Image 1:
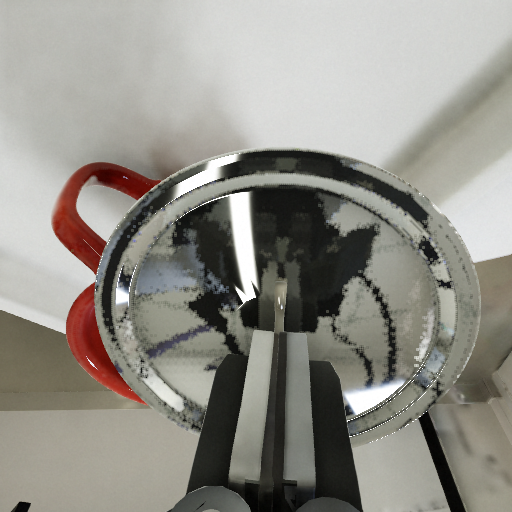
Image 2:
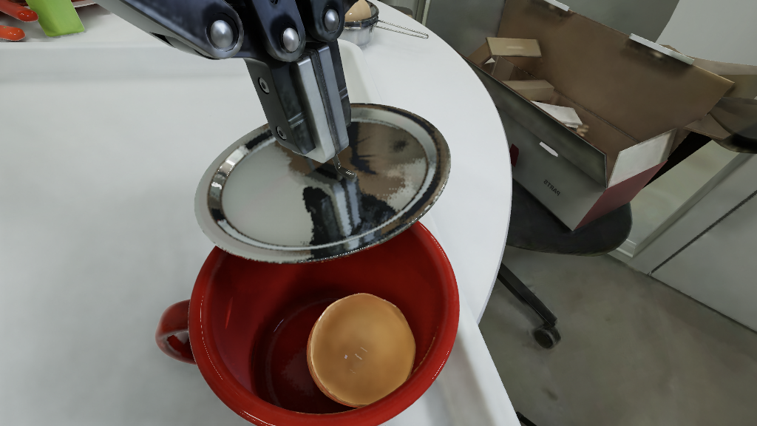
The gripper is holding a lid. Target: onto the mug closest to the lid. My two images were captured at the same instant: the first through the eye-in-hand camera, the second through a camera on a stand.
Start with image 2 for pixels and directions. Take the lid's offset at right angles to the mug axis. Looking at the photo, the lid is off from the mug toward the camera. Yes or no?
No
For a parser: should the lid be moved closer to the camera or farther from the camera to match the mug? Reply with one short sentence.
It should be moved closer to the camera.
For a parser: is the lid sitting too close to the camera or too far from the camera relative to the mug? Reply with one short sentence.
It is too far from the camera.
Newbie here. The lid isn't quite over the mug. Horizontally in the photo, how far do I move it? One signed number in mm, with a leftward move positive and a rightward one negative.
-0.7 mm
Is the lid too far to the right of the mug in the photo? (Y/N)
N
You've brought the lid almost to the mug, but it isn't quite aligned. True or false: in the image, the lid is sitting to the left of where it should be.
True
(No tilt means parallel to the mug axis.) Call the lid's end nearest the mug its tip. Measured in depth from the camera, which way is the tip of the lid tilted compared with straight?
Toward the camera
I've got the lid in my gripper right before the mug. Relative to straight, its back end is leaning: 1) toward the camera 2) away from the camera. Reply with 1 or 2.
2
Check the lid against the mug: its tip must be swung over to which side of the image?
Left
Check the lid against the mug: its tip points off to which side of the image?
Right
